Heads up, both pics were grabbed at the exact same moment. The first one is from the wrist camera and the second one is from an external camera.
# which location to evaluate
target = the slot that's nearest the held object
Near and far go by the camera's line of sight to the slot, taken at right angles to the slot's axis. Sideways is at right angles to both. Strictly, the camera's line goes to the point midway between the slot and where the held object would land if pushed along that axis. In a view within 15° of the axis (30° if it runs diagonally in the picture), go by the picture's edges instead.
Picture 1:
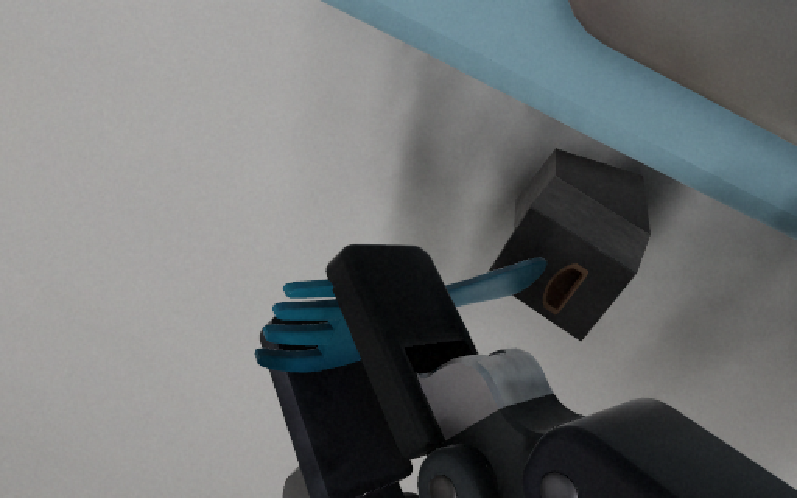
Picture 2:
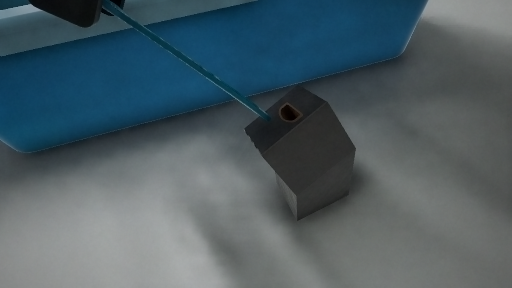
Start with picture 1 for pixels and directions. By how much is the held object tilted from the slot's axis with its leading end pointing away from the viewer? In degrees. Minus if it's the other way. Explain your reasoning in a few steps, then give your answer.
Leading end at (540, 270)
50 mm back along its center line: (451, 290)
If it were straight, that would be at (484, 354)
The difference has a component of 29.1 px toward the viewer
At about 3.3 px/mm, that's 29.1 / 3.3 = 8.8 mm
Its tail end leans asin(8.8 / 50) = 10° that way, so its leading end points away from the viewer
Final answer: 10

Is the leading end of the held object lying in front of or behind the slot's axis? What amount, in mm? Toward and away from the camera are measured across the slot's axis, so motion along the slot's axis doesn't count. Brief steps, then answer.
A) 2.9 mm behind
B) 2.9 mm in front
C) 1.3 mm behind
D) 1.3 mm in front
Picture 1: leading end at (540, 270), slot at (561, 286)
Picture 2: leading end at (269, 119), slot at (288, 113)
Let g be the gap along the axis, d the offset away from picture 1's camera, and s the offset to the right in picture 1
s ≈ -8.1 mm
In picture 1 it looks -1.5 mm out along the axis: 0.49 g + 0.87 d + 0.03 s = -1.5
In picture 2 it looks 2.9 mm out along the axis: 0.87 g - 0.48 d + 0.09 s = 2.9
Solving: g = 2.6 mm, d = -2.9 mm
Final answer: B

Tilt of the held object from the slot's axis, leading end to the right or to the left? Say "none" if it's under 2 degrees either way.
right

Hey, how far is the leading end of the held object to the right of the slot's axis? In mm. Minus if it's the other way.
-8.1
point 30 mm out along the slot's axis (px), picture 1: (534, 334)
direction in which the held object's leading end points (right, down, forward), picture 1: [0.61, -0.08, 0.79]
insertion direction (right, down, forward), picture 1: [0.45, -0.39, 0.81]
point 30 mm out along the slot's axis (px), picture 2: (251, 62)
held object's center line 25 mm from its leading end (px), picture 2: (224, 90)
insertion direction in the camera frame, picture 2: [0.56, 0.66, 0.50]
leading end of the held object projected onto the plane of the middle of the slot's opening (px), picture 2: (272, 123)
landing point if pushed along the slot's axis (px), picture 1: (542, 266)

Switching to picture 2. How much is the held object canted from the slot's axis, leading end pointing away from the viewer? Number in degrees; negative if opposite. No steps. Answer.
-8

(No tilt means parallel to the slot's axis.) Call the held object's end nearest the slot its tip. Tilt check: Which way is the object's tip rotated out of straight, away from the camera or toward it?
The tip is rotated 8° toward the camera.
